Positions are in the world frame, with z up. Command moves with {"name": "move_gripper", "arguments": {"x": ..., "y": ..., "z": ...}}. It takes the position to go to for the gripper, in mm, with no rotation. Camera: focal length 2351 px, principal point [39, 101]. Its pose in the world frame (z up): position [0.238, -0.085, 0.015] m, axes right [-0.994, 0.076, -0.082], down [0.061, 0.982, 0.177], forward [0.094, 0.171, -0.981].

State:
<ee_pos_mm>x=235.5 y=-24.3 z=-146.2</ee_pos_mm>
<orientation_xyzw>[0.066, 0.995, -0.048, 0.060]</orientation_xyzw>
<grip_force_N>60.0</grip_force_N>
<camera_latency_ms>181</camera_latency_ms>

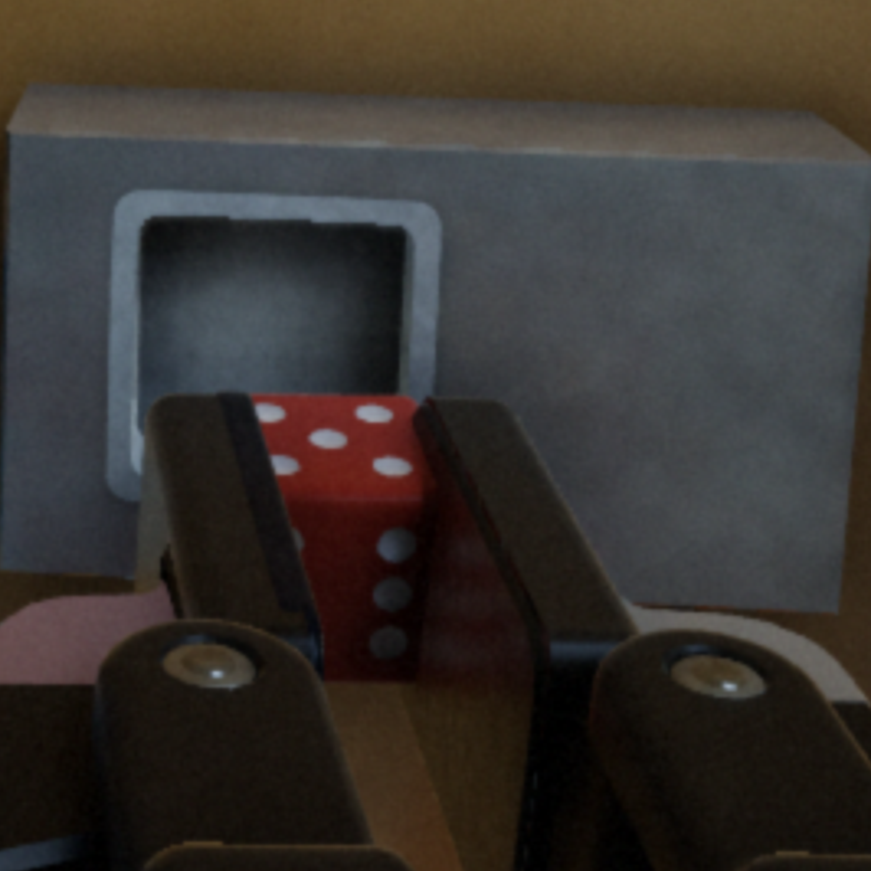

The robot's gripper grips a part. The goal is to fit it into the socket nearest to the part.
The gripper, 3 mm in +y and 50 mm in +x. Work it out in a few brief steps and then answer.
Now at x=235.5 y=-24.3 z=-146.2
Move by x=50.0 y=3.0 z=0.0
x: 235.5 + 50.0 = 285.5
y: -24.3 + 3.0 = -21.3
z: -146.2 + 0.0 = -146.2
Answer: {"name": "move_gripper", "arguments": {"x": 285.5, "y": -21.3, "z": -146.2}}
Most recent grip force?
60.0 N
